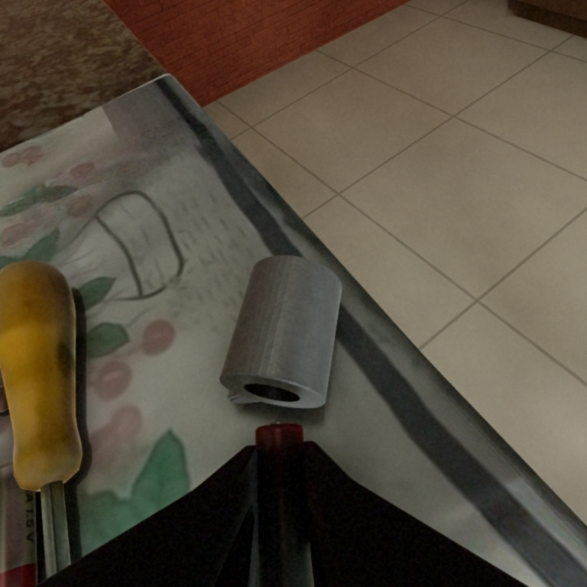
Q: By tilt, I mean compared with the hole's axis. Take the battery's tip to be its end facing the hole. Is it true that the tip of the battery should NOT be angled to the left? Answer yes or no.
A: yes
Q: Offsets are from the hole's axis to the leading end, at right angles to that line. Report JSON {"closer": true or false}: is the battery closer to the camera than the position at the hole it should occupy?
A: {"closer": true}
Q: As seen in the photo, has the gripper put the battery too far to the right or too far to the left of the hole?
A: It has put it too far to the right.
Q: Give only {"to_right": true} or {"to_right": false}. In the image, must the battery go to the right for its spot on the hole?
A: {"to_right": false}
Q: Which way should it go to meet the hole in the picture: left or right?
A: Left
